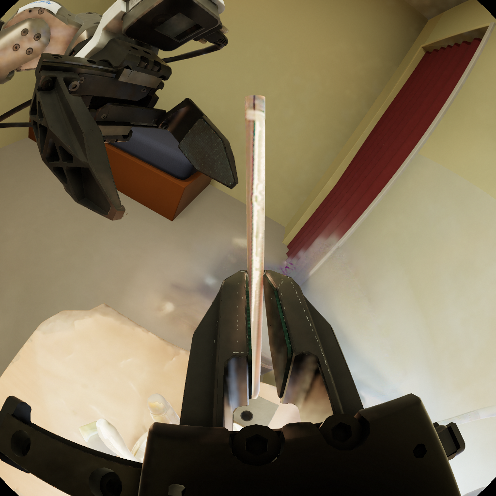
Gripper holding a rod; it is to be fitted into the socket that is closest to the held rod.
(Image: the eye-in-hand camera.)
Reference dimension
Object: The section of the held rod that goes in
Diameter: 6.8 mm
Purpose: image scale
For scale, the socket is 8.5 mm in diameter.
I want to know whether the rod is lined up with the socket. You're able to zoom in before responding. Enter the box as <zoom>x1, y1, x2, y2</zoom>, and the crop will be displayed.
<zoom>200, 350, 300, 450</zoom>
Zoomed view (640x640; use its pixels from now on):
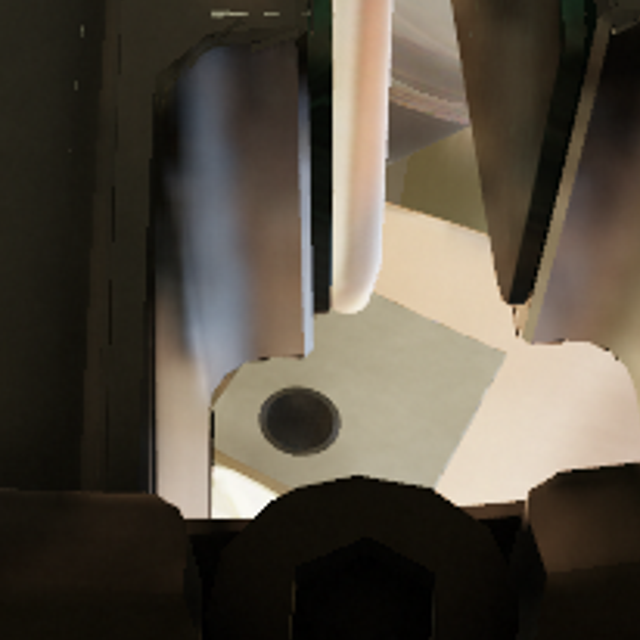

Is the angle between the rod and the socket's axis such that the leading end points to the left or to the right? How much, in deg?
right, 8.9 degrees

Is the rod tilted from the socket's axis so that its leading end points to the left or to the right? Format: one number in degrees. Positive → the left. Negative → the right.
-8.9

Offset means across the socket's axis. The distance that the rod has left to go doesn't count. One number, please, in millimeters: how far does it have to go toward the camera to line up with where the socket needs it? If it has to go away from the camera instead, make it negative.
+2 mm

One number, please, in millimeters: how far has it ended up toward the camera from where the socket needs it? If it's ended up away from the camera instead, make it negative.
-2 mm

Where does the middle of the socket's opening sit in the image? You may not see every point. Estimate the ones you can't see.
x=299, y=421

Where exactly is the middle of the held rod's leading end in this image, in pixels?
x=347, y=295

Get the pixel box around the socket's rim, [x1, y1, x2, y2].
[265, 392, 334, 450]

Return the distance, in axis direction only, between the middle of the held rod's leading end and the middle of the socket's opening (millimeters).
32 mm

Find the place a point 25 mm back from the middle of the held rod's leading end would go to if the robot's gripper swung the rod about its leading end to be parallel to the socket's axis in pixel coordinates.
x=390, y=178

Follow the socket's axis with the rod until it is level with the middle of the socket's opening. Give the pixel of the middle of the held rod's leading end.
x=304, y=407
